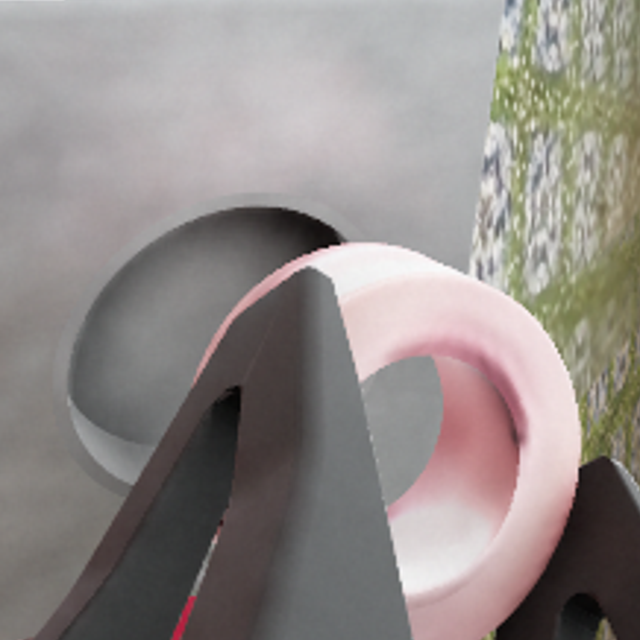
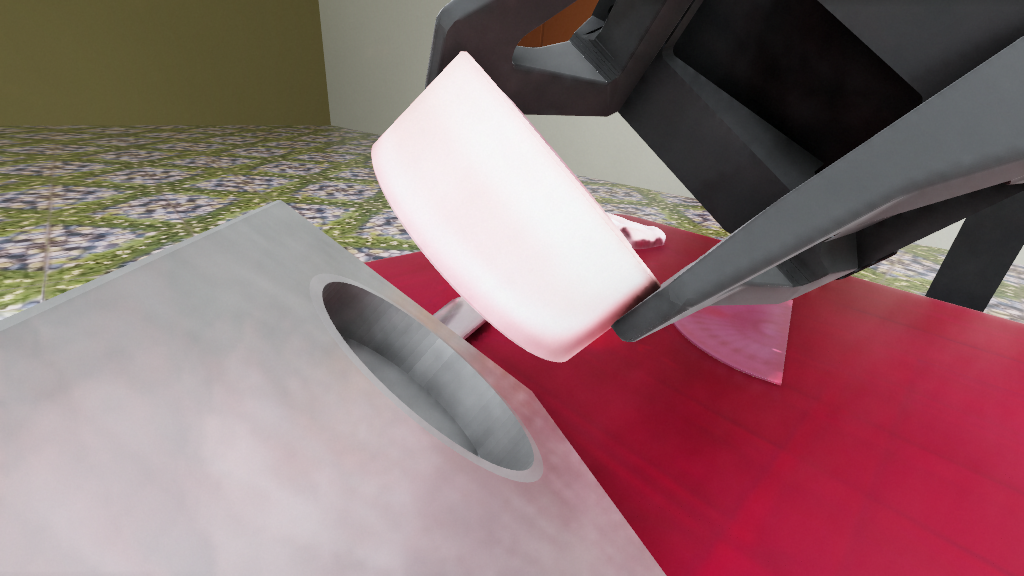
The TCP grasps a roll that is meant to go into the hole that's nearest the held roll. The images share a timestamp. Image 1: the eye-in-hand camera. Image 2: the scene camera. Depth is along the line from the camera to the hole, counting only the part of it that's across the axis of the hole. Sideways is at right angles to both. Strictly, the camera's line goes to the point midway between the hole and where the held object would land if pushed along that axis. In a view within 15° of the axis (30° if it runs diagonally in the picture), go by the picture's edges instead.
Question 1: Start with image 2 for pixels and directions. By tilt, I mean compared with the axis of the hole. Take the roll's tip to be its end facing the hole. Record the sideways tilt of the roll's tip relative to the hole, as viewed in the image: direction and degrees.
Left, 8°
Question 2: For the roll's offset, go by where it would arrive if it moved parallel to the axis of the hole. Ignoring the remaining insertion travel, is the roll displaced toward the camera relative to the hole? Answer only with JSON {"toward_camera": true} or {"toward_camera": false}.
{"toward_camera": true}
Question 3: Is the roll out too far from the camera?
No
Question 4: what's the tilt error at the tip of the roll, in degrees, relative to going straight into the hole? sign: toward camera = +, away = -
-15°
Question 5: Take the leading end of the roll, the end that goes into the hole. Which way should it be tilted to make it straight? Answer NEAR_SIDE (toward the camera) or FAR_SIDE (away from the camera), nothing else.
NEAR_SIDE
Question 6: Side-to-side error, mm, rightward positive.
-7.4 mm
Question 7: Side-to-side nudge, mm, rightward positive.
7.4 mm
